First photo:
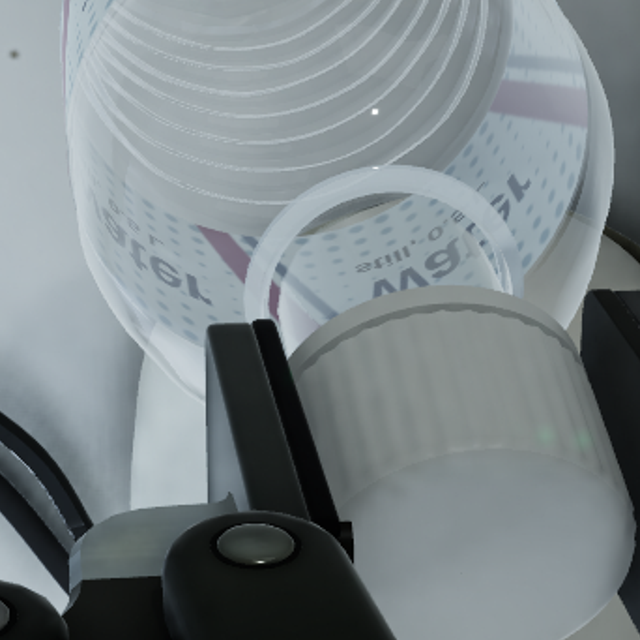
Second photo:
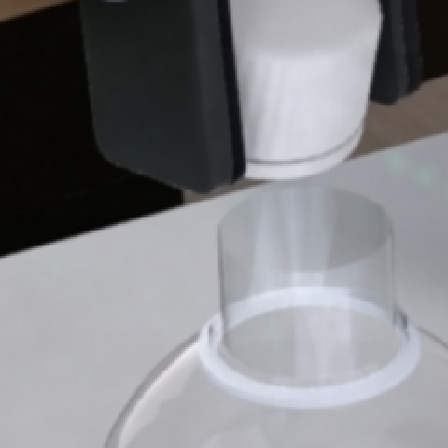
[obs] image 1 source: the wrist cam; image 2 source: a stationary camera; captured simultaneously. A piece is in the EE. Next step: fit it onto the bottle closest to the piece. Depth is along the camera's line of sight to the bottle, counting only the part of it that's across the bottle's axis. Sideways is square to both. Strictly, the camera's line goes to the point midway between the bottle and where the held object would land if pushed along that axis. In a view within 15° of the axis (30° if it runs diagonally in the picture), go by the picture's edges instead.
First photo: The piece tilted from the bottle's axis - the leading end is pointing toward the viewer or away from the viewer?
toward

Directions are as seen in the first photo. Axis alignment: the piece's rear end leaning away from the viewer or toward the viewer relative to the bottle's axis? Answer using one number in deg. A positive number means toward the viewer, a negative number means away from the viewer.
-13.2

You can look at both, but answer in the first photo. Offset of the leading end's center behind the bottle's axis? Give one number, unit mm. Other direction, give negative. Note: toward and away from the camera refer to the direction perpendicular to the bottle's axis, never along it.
-6.7
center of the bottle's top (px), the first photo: [413, 380]
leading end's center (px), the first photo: [425, 405]
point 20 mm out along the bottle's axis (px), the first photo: [457, 500]
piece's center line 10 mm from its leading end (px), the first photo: [448, 492]
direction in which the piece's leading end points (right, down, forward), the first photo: [-0.05, -0.59, 0.80]
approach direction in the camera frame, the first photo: [-0.03, -0.39, 0.92]
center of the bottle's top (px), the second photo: [304, 228]
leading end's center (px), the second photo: [253, 111]
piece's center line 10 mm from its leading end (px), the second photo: [264, 47]
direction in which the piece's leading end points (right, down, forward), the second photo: [-0.13, 0.76, 0.63]
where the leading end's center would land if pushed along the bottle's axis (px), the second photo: [257, 216]
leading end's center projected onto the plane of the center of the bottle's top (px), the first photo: [393, 321]
